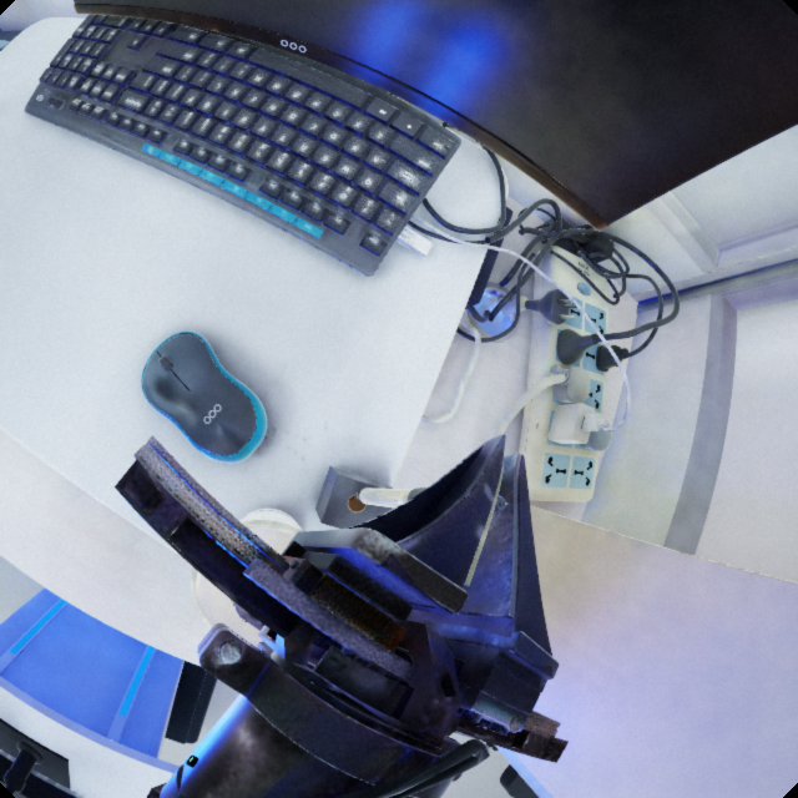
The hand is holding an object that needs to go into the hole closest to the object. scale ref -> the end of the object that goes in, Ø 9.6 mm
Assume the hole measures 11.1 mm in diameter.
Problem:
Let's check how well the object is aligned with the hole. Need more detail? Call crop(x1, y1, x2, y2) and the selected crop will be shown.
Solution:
crop(310, 430, 440, 560)
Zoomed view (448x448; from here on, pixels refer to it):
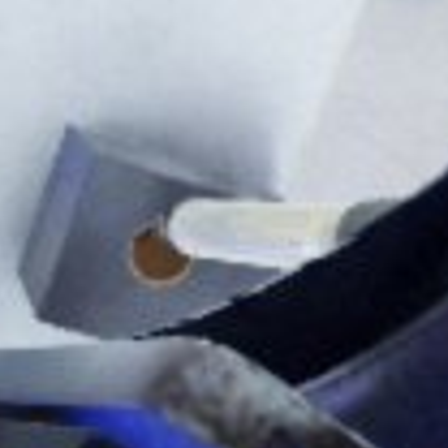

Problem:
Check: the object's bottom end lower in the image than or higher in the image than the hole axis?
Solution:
higher

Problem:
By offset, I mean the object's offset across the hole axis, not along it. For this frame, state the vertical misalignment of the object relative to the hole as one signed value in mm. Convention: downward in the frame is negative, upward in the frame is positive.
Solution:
+5.5 mm

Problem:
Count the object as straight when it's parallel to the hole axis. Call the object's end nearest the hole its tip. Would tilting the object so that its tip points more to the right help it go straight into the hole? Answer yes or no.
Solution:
yes

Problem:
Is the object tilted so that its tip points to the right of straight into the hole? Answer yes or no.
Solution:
no

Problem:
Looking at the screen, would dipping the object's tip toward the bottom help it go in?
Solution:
No

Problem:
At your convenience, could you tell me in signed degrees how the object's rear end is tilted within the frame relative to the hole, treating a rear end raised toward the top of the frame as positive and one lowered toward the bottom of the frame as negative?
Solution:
+9.9°

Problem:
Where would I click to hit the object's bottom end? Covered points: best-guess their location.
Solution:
x=174, y=225

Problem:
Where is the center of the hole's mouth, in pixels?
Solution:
x=160, y=253

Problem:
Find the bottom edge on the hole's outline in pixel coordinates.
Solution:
x=161, y=283

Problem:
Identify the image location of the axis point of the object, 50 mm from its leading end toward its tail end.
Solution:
x=284, y=235

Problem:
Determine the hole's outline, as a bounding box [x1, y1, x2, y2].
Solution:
[130, 224, 190, 282]

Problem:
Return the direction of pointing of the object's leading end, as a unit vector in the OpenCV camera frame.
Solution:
[-0.41, 0.21, 0.89]

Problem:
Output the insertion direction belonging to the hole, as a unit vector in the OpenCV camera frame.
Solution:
[-0.31, 0.04, 0.95]

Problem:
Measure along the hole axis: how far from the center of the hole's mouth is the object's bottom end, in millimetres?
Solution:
Can't tell exactly from this far: probably 0 to 20 mm. A closer look would help.

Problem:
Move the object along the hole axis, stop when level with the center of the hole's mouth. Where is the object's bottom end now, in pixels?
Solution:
x=172, y=223

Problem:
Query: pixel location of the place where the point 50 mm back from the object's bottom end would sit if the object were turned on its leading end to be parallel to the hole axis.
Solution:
x=249, y=296
